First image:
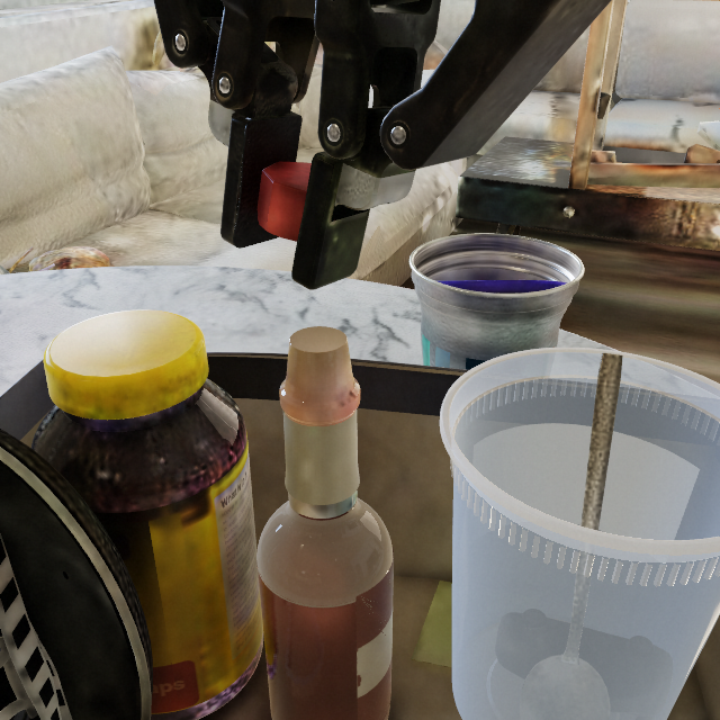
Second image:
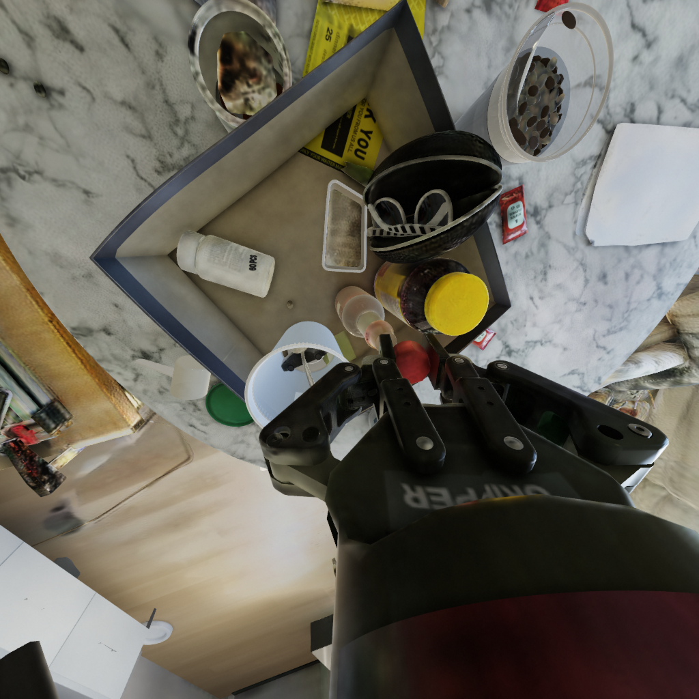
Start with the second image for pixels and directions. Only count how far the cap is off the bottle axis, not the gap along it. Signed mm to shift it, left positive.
3 mm
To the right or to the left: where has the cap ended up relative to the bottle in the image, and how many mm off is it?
To the right, 3 mm
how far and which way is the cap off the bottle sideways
3 mm right
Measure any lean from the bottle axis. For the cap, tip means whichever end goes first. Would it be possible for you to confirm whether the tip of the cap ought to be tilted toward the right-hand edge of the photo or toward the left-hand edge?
It ought to be tilted toward the left-hand edge.
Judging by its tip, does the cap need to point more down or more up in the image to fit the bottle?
down
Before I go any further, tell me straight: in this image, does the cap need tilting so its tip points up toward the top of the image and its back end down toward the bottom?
No
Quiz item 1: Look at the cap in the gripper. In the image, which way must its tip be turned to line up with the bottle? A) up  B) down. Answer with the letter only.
B
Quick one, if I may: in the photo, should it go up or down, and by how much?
Down, 3 mm
